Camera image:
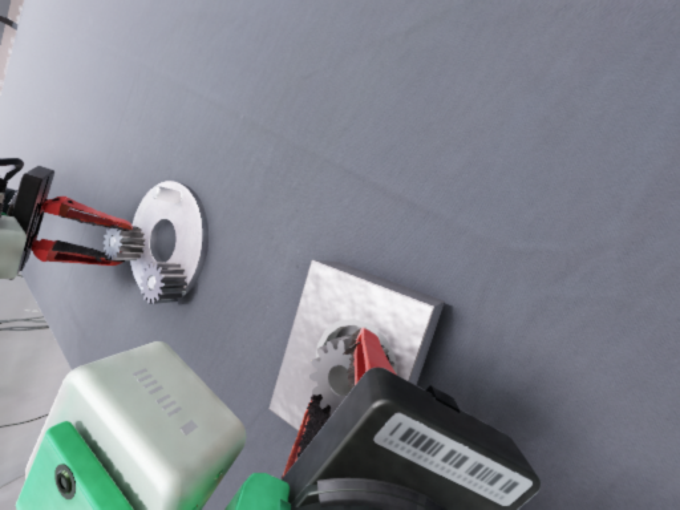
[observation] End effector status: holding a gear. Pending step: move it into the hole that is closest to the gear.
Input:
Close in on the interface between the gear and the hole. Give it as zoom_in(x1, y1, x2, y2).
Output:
zoom_in(290, 280, 450, 440)
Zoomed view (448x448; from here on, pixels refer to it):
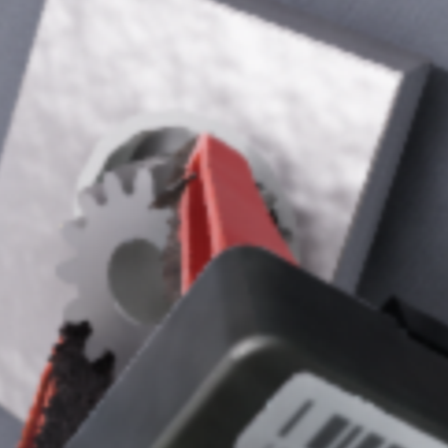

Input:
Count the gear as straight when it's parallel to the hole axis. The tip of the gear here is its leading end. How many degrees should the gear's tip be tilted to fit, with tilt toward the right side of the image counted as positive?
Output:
-5°

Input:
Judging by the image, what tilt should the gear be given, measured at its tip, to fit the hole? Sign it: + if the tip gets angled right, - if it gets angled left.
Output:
-5°

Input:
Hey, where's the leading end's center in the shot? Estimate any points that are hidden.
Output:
(205, 249)

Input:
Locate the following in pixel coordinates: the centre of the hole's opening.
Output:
(178, 236)

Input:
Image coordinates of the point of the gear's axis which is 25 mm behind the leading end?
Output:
(141, 281)

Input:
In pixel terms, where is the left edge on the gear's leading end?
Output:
(124, 233)

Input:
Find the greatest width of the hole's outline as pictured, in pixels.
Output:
231 px

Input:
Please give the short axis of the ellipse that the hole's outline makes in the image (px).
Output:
187 px

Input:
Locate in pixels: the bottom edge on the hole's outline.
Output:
(178, 349)

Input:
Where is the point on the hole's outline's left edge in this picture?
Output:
(86, 221)

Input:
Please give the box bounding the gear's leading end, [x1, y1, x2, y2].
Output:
[125, 148, 298, 356]

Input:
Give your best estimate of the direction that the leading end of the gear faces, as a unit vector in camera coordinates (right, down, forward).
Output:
[0.55, 0.08, 0.83]

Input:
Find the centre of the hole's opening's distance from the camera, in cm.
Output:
19.5 cm

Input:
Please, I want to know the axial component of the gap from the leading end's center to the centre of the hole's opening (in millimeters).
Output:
3.0 mm

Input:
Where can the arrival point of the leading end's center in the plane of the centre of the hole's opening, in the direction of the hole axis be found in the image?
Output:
(211, 245)

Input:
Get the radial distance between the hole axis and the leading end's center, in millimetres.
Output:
8.0 mm
